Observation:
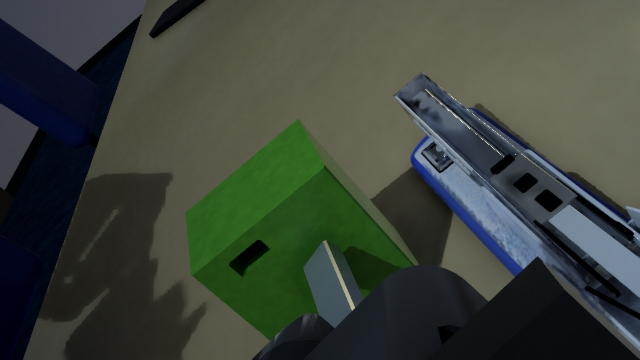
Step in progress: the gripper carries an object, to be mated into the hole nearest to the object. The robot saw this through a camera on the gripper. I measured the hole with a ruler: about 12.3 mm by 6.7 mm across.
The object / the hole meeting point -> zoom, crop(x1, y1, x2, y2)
crop(170, 70, 460, 360)
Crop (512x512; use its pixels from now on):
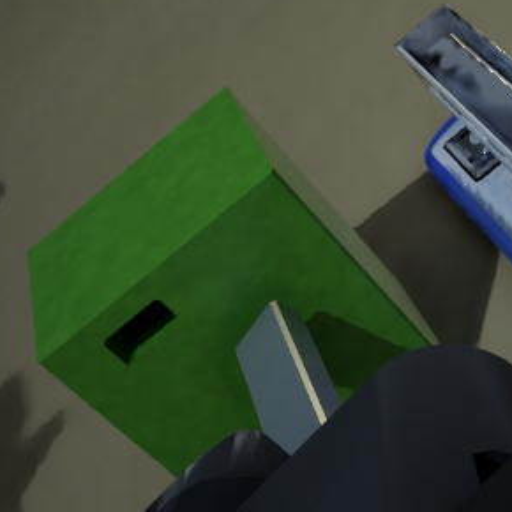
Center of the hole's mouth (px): (142, 332)
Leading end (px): (266, 332)
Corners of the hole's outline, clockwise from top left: (101, 343), (157, 297), (182, 321), (127, 366)
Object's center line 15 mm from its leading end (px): (287, 384)
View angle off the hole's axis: 33.3°
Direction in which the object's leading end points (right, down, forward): [-0.22, -0.44, 0.87]
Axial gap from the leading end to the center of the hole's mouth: 4.7 mm
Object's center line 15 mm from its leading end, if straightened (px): (288, 383)
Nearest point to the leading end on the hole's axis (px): (146, 347)
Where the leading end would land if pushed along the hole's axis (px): (260, 317)

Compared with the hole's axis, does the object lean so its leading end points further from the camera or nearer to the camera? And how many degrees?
0.4° nearer

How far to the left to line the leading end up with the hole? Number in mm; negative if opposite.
19.7

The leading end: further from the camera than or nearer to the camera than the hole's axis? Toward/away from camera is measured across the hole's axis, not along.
Further

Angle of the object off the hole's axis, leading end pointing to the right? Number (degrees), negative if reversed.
0.9

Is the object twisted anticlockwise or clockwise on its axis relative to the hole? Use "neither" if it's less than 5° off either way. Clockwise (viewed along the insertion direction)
Anticlockwise

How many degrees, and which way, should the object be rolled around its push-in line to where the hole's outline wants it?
16.8° clockwise.
